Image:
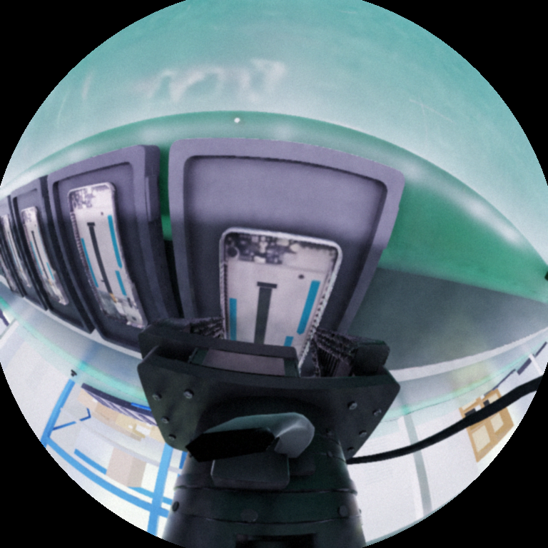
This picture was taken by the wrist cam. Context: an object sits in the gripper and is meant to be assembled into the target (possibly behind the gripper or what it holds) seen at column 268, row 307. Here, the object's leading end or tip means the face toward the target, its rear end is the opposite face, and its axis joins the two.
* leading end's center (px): (268, 326)
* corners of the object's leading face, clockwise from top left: (223, 224), (343, 241), (293, 377), (227, 369)
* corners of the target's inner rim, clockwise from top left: (182, 154), (390, 183), (313, 377), (205, 366)
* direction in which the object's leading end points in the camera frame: [0.04, -0.53, 0.85]
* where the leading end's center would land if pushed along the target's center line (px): (269, 317)
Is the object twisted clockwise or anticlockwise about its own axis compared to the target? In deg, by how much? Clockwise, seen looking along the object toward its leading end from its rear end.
clockwise, 1 degree
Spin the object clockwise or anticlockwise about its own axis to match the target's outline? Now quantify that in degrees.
anticlockwise, 1 degree
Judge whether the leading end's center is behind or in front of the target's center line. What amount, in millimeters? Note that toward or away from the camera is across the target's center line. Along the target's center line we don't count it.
behind, 12 mm
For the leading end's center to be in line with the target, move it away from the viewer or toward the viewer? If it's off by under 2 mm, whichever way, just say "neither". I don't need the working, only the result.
toward
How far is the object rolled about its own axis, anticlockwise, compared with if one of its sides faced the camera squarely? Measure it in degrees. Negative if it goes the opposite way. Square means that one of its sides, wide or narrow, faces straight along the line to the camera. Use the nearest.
-3
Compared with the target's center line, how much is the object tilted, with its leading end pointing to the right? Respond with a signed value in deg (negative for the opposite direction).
1
